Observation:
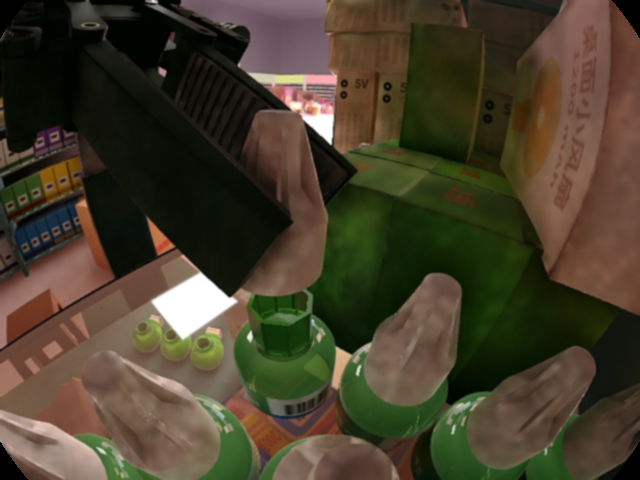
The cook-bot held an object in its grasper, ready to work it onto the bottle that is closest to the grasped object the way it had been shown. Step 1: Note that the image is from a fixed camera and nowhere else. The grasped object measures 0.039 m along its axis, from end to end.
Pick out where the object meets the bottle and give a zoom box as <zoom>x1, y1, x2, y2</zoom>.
<zoom>100, 40, 470, 410</zoom>
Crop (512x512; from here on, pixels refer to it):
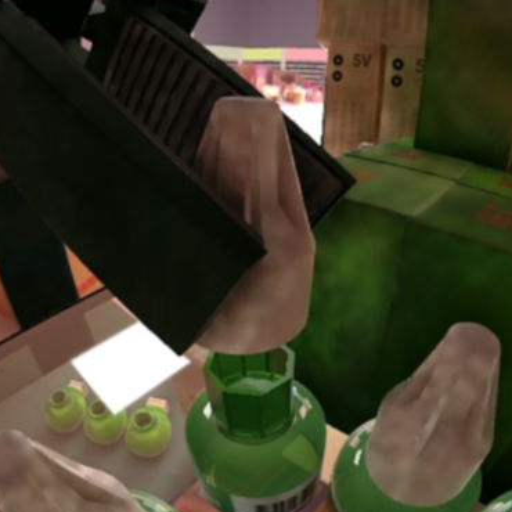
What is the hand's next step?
Tilt the object's top 3° left, pivoting on its leading end. Shift the object 1 mm right and 2 mm farther from the camera. Then guide it straight on.
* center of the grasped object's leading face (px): (239, 307)
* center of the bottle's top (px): (248, 361)
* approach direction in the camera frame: [-0.04, 0.86, 0.51]
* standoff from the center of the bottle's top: 16 mm
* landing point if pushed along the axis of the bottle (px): (244, 366)
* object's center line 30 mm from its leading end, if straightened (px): (232, 153)
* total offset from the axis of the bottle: 2 mm
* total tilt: 4°
